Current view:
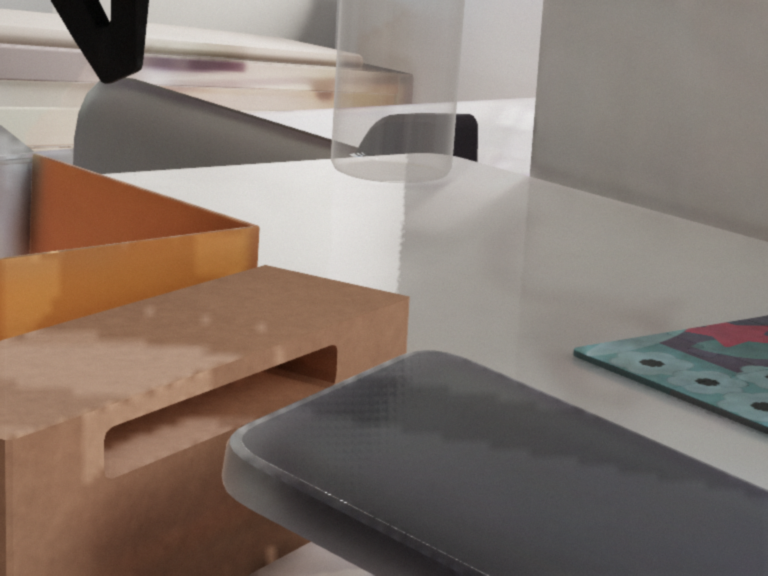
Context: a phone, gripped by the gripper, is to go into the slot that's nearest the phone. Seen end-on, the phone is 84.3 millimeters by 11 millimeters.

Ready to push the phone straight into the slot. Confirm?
Not yet. Swing the phone's rear end 9 degrees up in the image and 4 degrees toward the camera, pivoting on its leading end. Shift the phone 5.8 mm down in the image and 2.9 mm away from the camera. Then slide it straight in.
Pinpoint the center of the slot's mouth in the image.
[231, 406]
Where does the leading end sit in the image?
[323, 405]
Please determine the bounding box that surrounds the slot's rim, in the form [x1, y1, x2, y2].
[103, 347, 337, 474]
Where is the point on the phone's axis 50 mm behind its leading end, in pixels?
[514, 496]
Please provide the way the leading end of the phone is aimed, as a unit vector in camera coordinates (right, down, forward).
[-0.81, -0.34, 0.48]
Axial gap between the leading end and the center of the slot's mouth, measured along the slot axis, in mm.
26.1 mm
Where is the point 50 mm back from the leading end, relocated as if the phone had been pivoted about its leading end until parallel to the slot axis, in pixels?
[521, 458]
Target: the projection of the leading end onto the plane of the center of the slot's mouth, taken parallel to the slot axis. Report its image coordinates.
[230, 380]
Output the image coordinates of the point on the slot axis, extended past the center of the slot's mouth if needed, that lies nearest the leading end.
[323, 432]
